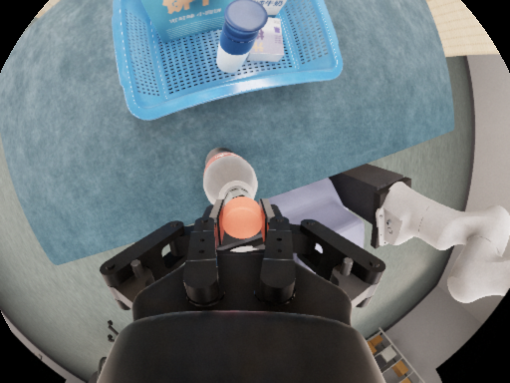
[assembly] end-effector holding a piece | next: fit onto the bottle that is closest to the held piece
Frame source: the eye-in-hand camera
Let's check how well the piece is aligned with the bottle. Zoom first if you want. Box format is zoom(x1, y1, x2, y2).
zoom(180, 170, 280, 270)
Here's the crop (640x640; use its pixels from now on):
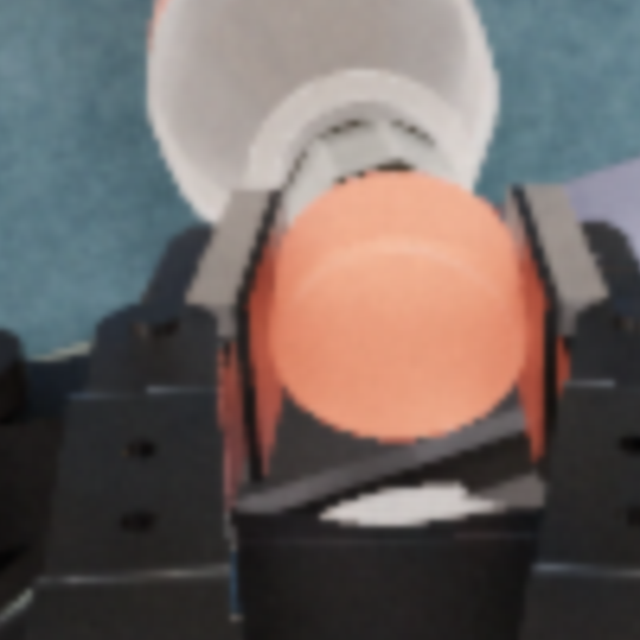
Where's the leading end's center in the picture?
(397,267)
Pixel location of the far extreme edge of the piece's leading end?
(436,351)
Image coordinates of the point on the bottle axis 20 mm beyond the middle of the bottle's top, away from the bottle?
(415,305)
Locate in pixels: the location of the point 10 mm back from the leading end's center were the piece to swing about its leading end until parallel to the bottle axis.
(411,301)
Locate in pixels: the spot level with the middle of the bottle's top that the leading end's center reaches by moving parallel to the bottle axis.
(390,250)
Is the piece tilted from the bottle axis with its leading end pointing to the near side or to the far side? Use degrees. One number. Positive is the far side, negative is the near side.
-8
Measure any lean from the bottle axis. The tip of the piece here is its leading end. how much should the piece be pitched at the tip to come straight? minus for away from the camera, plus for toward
-8°
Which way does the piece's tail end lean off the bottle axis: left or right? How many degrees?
Left, 12°
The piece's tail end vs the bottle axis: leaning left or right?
Left
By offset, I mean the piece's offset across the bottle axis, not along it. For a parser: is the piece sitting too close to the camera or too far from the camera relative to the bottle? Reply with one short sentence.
It is too far from the camera.
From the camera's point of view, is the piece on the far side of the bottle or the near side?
The far side
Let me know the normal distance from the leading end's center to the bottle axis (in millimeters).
2 mm
